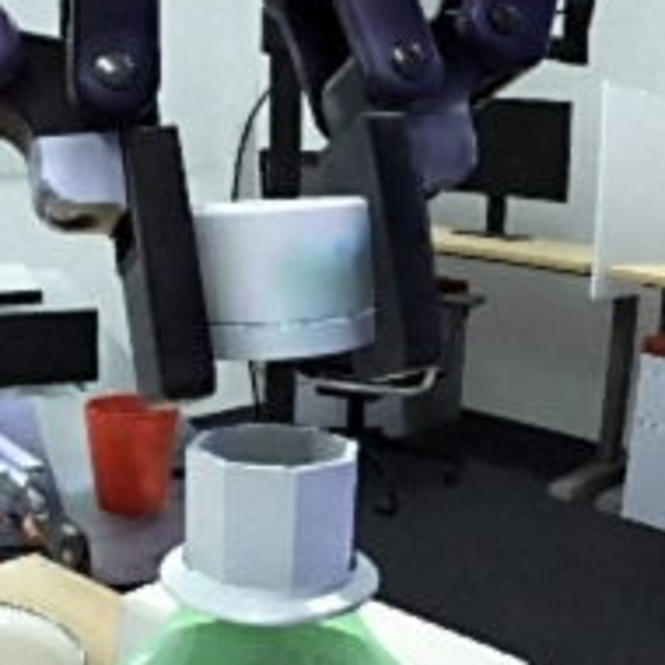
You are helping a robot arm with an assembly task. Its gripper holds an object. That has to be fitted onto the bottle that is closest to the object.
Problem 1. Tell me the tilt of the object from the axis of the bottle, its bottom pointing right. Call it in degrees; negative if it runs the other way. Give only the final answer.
5
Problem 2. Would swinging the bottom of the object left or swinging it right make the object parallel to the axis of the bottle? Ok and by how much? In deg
5° left
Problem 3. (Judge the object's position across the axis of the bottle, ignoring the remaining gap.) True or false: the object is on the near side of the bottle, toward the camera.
False
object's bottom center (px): (274, 343)
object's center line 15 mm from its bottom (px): (267, 242)
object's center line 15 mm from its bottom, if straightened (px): (276, 242)
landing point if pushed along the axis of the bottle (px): (272, 423)
